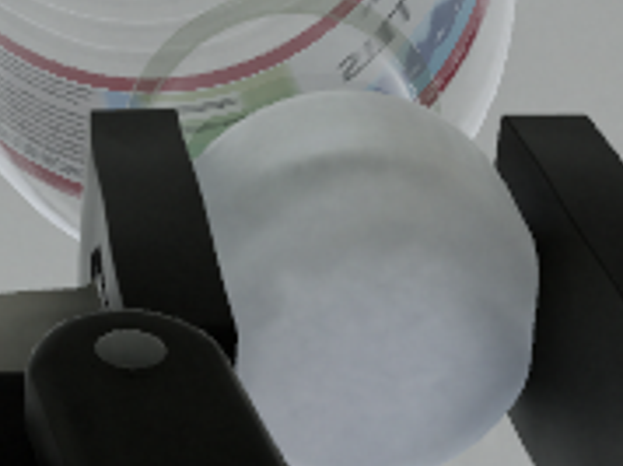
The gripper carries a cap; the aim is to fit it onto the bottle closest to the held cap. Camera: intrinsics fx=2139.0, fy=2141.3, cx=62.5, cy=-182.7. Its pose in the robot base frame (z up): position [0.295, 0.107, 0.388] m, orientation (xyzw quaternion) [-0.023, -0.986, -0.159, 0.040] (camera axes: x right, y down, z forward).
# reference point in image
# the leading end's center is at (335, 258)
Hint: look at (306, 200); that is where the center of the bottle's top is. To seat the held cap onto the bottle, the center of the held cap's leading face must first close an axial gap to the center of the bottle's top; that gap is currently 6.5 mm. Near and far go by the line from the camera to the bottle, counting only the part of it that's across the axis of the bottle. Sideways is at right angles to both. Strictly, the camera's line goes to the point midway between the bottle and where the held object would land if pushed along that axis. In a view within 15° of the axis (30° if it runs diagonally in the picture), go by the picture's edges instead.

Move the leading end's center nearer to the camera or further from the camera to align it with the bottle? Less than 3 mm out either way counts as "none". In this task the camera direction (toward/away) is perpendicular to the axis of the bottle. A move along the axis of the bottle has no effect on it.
none
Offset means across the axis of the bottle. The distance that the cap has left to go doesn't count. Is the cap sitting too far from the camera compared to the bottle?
Yes
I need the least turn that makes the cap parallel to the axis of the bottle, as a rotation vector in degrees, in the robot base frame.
[-5, -2, 0]
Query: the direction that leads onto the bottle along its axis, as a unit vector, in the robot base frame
[0.00, 0.00, -1.00]
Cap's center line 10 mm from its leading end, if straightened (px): (364, 327)
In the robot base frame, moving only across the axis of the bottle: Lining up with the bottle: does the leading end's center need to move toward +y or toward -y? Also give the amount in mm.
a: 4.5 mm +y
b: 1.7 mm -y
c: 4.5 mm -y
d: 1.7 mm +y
b
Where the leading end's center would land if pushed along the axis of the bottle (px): (319, 217)
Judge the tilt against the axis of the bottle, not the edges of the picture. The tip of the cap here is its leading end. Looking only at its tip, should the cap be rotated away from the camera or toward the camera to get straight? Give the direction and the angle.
Toward the camera, 5°
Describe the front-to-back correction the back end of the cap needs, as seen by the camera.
Leaning away from the camera
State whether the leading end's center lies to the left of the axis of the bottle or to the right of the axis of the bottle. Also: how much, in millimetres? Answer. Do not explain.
0.5 mm right
